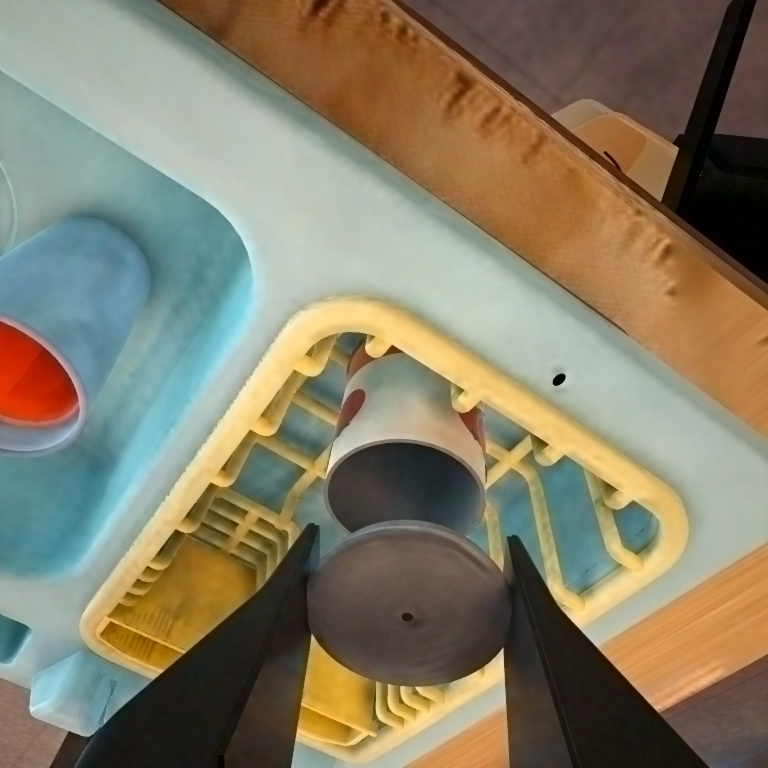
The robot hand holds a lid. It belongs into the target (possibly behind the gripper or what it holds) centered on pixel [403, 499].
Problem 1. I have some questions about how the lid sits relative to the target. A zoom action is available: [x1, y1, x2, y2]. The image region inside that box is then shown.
[230, 290, 600, 660]
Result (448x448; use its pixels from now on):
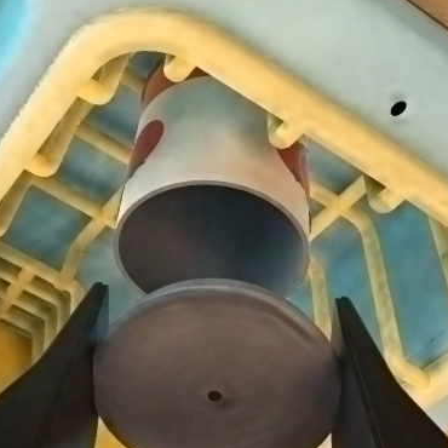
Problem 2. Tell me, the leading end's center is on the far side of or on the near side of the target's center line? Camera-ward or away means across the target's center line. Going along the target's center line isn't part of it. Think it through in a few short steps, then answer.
Leading end at (217, 365), target at (210, 253)
Gap along the axis ≈ 35.4 mm
Pushed straight in, it lands at (225, 232)
Its miss has a component of 21.9 px to the near side
Scale that way ≈ 3.22 px/mm
Offset = 21.9 / 3.22 = 6.8 mm
=> Near side
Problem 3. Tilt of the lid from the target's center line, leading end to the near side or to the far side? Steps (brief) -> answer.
Leading end at (217, 365)
10 mm back along its center line: (214, 405)
If it were straight, that would be at (214, 411)
The difference has a component of 5.2 px to the near side
At about 3.39 px/mm, that's 5.2 / 3.39 = 1.5 mm
Its back end leans asin(1.5 / 10) = 9° that way, so its leading end points to the far side
=> Far side
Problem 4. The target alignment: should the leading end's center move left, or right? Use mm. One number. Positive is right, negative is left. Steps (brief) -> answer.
Leading end at (217, 365), target at (210, 253)
Gap along the axis ≈ 35.4 mm
Pushed straight in, it lands at (225, 232)
Its miss has a component of 13.7 px right
Scale that way ≈ 4.5 px/mm
Offset = 13.7 / 4.5 = 3.0 mm
=> -3.0
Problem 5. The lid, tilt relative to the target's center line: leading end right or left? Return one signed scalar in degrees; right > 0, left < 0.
0
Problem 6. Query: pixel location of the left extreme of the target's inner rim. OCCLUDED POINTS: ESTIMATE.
(117, 245)
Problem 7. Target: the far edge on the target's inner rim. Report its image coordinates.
(206, 315)
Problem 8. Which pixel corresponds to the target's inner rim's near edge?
(215, 182)
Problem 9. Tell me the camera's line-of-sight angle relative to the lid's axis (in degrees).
44
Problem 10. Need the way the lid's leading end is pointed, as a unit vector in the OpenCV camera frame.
[0.08, -0.46, 0.88]
